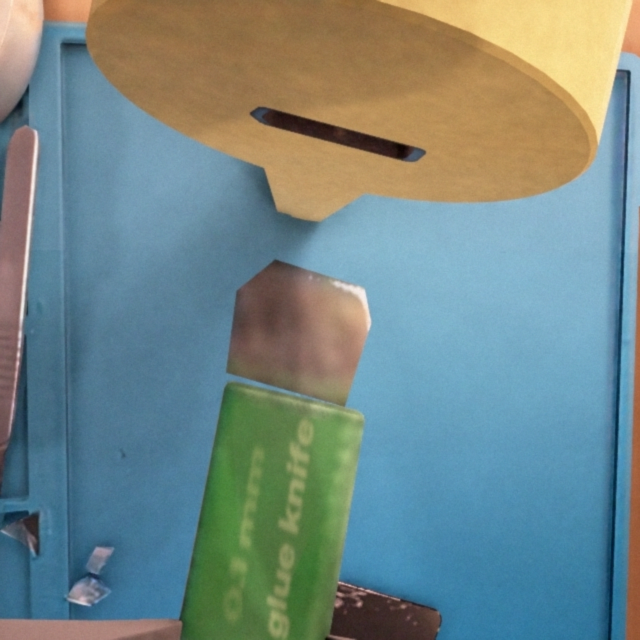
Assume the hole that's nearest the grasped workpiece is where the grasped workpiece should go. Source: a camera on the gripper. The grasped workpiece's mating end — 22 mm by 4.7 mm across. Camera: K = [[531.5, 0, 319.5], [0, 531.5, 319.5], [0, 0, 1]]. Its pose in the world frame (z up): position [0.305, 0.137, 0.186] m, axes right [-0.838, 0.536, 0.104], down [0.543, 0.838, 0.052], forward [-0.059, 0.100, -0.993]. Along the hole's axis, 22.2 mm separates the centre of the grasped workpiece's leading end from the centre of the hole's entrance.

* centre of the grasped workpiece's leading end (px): (316, 267)
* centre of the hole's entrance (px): (337, 135)
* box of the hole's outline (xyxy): [261, 110, 412, 158]
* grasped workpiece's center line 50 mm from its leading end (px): (252, 604)
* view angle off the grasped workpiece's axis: 84°
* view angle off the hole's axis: 73°
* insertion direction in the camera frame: [0.22, -0.98, -0.03]
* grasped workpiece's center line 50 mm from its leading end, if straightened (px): (243, 596)
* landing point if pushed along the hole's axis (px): (350, 117)

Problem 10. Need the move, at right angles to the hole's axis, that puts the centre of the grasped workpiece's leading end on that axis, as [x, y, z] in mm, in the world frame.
[0.5, -0.5, -9.2]

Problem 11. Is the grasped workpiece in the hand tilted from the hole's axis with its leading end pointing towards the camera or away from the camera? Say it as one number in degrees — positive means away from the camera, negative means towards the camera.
2

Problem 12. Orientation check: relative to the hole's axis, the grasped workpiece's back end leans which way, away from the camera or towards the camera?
towards

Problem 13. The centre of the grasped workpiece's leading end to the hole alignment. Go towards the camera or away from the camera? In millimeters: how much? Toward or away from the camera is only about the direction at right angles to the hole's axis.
away, 9.1 mm

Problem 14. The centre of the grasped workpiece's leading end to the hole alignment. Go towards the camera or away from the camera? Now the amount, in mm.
away, 9.1 mm

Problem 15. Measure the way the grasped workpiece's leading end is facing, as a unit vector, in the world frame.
[-0.69, -0.72, -0.03]

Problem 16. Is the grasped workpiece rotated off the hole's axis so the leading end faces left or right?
left

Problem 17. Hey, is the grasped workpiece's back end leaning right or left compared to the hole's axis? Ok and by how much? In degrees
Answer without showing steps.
right, 2°
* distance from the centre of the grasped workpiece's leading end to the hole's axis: 9.2 mm
